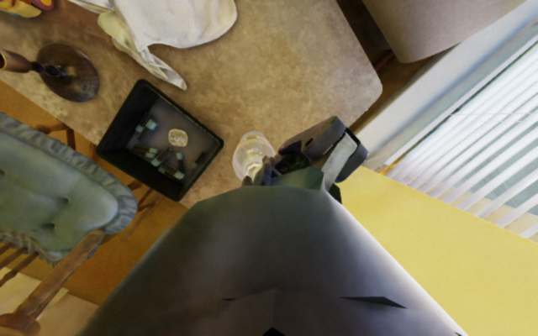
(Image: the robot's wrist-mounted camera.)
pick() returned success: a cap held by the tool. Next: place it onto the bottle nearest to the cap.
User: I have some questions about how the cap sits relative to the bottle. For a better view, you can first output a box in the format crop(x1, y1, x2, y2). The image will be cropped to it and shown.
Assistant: crop(220, 130, 320, 230)
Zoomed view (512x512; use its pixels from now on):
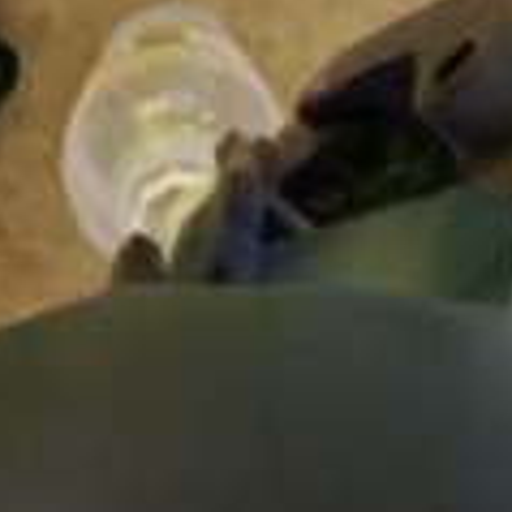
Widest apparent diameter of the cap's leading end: 128 px
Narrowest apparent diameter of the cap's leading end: 118 px
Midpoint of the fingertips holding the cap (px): (210, 219)
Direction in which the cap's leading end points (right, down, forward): [-0.11, -0.33, 0.94]
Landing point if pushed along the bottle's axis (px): (223, 228)
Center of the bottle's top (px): (183, 226)
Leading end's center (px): (225, 237)
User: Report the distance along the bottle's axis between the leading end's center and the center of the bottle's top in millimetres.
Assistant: Hard to tell at this size: about 0 to 12 mm. A closer look would help.
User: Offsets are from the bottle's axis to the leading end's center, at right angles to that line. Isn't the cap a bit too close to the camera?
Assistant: No
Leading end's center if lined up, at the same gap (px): (184, 235)
